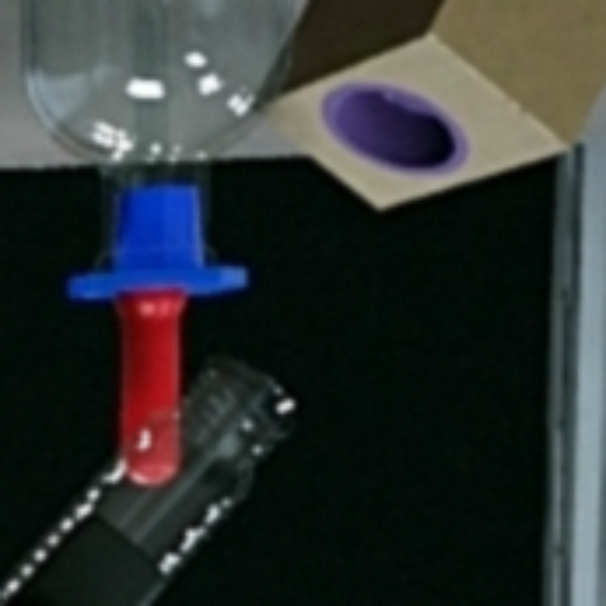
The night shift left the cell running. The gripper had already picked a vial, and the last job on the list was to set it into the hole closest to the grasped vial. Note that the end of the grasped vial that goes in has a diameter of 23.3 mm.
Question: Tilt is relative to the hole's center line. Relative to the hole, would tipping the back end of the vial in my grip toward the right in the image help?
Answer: Yes
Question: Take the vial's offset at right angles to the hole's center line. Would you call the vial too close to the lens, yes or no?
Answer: Yes
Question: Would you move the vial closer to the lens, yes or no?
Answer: No
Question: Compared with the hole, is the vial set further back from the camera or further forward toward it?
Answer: Further forward
